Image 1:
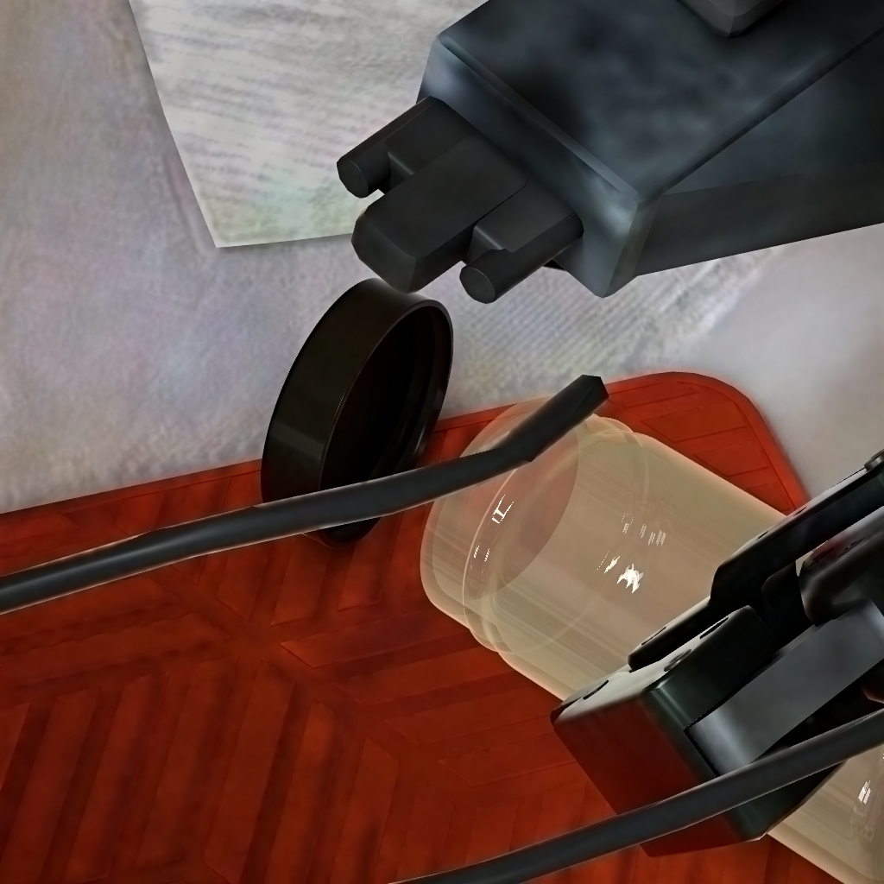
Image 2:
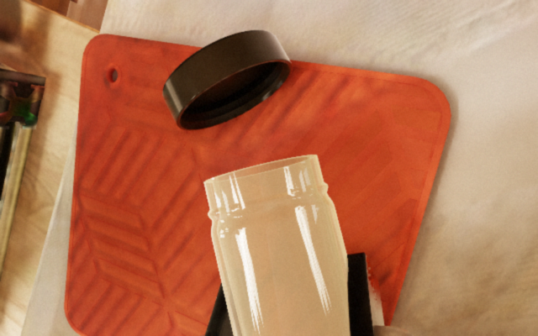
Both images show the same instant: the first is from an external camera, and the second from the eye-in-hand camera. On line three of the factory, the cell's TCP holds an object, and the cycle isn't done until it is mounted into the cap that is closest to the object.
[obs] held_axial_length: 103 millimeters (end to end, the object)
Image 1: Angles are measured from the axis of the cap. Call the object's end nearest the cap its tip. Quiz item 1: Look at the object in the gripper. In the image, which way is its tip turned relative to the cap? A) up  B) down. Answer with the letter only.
A
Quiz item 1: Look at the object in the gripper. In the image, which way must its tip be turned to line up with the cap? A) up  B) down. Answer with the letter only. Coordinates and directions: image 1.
B
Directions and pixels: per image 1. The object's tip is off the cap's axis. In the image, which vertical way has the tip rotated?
Up
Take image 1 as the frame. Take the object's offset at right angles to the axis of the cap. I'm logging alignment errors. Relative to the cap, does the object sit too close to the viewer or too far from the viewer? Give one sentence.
It sits too close to the viewer.
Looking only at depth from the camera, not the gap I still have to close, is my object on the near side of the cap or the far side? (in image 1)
It's on the near side.
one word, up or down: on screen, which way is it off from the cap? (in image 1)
down
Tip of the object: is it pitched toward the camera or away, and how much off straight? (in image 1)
Away, 13°
